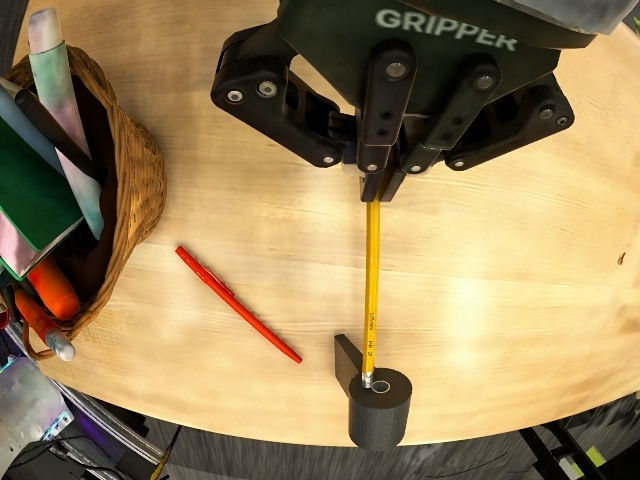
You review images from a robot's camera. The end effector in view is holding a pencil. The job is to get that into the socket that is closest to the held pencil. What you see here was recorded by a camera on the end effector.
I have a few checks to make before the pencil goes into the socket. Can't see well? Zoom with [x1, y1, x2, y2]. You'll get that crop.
[310, 320, 410, 420]
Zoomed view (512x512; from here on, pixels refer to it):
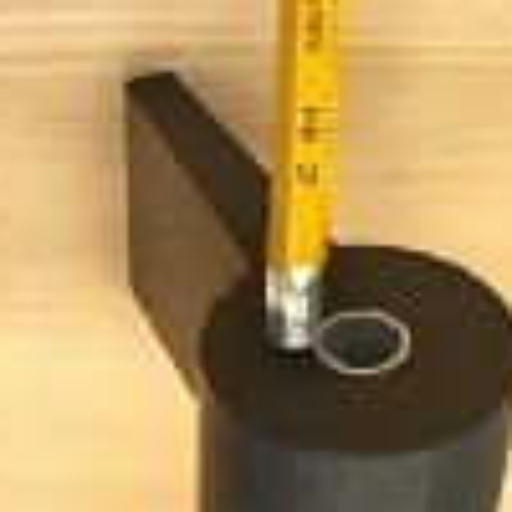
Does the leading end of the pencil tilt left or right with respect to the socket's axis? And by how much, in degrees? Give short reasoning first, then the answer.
Leading end at (292, 331)
50 mm back along its center line: (310, 20)
If it were straight, that would be at (303, 28)
The difference has a component of 6.0 px right
At about 8.09 px/mm, that's 6.0 / 8.09 = 0.7 mm
Its tail end leans asin(0.7 / 50) = 1° that way, so its leading end points left
Final answer: Left, 1°
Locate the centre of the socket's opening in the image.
(362, 341)
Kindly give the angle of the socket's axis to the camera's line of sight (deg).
48°
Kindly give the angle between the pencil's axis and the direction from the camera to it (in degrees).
51°
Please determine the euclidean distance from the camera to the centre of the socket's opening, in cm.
22.7 cm
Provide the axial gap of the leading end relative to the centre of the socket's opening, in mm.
1.8 mm
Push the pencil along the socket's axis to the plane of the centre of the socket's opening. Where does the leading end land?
(292, 340)
